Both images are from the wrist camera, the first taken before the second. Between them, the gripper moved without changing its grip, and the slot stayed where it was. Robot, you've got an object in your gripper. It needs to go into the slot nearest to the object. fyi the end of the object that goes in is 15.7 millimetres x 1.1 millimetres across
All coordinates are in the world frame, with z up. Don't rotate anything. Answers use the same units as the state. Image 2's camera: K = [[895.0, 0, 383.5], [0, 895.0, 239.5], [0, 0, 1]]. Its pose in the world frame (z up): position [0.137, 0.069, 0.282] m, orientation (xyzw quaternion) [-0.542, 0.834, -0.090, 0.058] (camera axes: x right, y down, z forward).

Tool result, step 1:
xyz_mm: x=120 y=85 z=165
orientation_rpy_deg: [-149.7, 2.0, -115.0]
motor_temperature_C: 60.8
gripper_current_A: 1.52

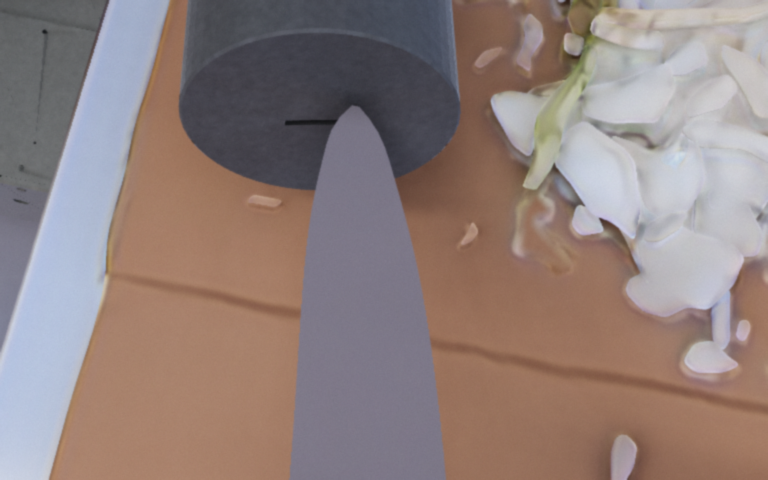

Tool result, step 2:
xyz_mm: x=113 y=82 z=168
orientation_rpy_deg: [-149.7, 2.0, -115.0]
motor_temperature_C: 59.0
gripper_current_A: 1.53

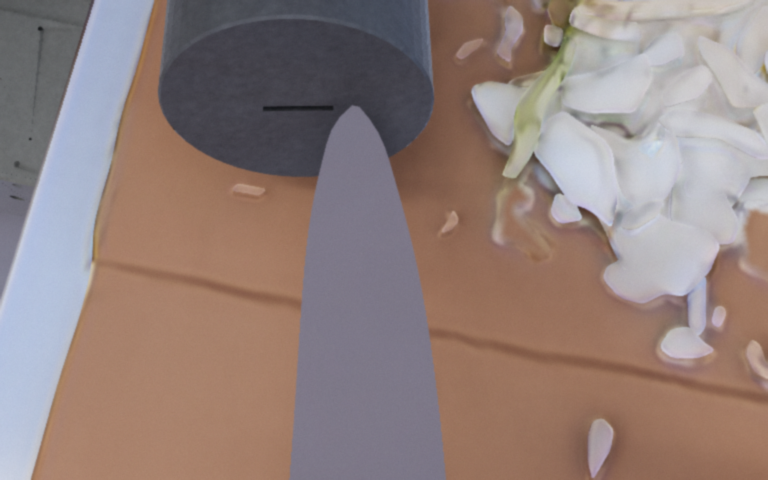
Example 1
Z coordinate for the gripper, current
168 mm

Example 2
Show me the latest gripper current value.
1.53 A

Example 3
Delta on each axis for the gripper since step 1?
x=-7 y=-3 z=3
